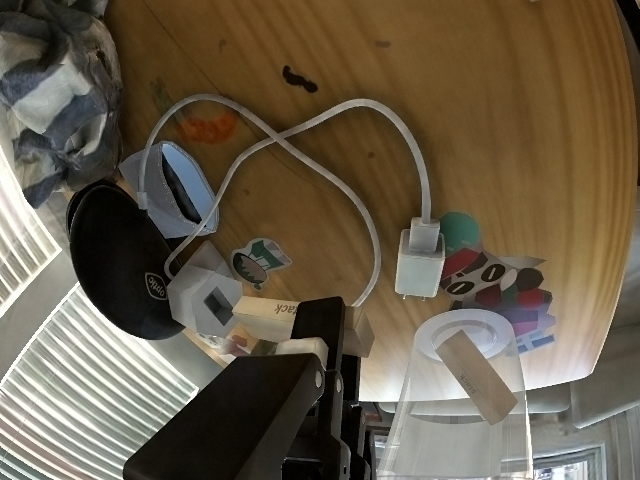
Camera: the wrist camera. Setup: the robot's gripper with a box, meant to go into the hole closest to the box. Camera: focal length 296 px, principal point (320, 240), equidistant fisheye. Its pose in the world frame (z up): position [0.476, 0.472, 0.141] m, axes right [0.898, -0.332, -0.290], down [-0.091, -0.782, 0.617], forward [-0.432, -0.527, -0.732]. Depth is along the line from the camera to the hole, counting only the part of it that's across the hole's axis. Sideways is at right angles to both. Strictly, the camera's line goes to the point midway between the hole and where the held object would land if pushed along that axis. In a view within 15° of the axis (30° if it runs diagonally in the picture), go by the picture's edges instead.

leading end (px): (247, 316)
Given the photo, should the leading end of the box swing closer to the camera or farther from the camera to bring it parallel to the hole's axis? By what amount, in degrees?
2° farther
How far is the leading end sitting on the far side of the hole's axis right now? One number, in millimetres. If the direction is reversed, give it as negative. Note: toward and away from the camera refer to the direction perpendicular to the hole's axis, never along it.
-2.0
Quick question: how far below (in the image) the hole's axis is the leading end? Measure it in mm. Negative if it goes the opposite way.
0.0
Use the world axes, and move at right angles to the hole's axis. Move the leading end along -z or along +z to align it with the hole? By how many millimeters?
0.8 mm -z
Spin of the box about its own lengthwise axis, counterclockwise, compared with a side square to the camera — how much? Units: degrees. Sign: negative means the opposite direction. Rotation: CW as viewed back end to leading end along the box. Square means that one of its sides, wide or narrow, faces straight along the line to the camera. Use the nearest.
-33
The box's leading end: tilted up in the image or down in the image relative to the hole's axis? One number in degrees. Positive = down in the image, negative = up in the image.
7
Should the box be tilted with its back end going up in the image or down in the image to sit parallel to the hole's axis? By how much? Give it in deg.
7° down
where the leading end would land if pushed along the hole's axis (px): (218, 305)
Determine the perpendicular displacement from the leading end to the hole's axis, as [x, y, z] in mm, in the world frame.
[0.2, -1.8, -0.8]
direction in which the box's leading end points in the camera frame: [-0.86, 0.04, 0.52]
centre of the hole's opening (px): (220, 306)
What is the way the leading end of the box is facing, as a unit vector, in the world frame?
[-0.99, -0.02, -0.11]
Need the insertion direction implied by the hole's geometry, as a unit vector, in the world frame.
[-0.97, 0.00, -0.24]
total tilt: 8°
